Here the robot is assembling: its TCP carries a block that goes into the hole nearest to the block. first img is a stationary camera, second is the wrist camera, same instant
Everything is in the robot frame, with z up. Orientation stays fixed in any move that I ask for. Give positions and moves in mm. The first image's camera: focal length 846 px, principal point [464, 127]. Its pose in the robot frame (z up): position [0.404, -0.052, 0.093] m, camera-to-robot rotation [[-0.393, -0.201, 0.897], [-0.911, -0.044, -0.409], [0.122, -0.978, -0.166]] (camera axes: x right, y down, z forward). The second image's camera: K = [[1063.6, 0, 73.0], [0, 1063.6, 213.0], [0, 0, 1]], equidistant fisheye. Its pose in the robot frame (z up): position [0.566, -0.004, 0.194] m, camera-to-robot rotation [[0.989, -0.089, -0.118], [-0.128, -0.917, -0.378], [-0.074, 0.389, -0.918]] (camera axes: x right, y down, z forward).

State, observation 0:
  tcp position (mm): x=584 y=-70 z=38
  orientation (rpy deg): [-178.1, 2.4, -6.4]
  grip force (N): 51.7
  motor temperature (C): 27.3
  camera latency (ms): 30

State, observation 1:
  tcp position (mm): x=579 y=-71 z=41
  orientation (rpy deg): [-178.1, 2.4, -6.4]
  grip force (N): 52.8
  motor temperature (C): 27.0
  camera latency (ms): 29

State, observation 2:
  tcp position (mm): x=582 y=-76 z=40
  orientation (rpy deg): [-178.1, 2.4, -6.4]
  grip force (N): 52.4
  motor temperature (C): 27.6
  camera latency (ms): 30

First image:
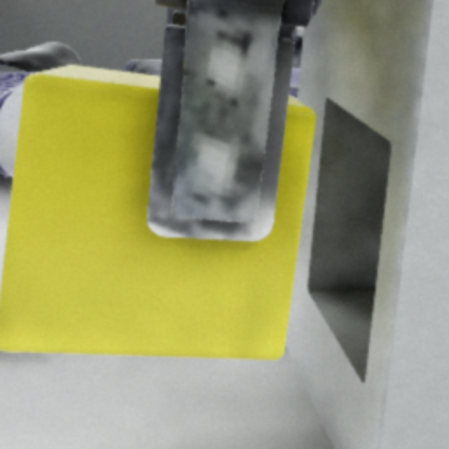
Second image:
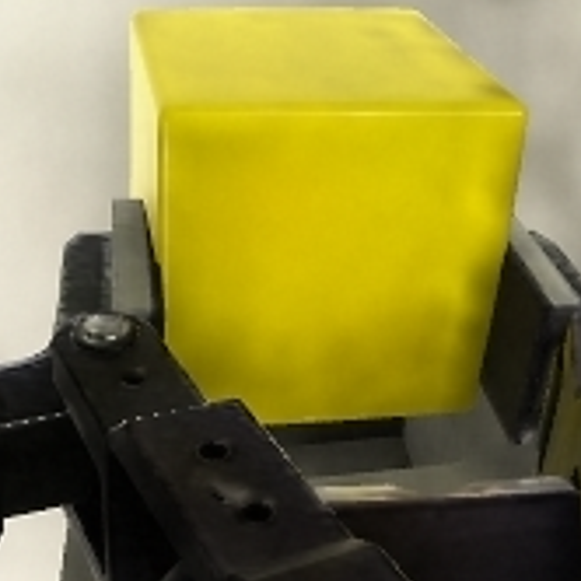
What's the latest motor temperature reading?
27.6 C
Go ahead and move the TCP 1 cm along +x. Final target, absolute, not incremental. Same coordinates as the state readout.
x=592 y=-76 z=40
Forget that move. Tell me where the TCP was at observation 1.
x=579 y=-71 z=41
